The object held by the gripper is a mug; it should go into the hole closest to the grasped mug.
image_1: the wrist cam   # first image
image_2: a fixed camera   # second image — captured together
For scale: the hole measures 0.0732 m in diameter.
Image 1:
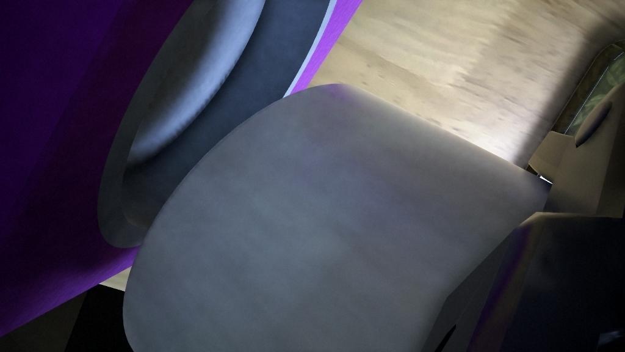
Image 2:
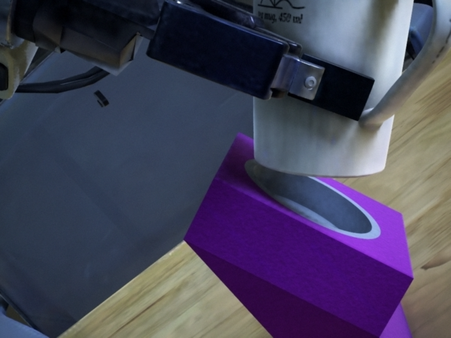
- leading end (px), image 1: (271, 229)
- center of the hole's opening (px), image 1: (242, 91)
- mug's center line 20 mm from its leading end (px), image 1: (341, 291)
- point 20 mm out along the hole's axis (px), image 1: (316, 142)
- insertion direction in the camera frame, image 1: [-0.82, -0.57, 0.08]
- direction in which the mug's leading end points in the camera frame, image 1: [-0.70, -0.54, 0.46]
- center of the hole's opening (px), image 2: (312, 197)
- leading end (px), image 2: (318, 163)
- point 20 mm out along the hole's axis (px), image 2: (329, 166)
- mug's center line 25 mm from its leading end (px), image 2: (322, 116)
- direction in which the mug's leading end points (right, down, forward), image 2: [-0.06, 0.97, 0.22]
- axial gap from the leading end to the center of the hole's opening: 23.1 mm
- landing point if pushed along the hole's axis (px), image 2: (299, 201)
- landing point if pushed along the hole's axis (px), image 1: (184, 166)

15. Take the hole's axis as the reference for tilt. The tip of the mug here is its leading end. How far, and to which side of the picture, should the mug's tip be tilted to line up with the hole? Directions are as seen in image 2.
23° to the left

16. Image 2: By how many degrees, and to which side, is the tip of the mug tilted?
23° to the right

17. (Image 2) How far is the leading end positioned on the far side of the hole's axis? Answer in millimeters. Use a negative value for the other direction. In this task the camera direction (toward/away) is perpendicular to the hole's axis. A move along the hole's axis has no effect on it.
-20.0
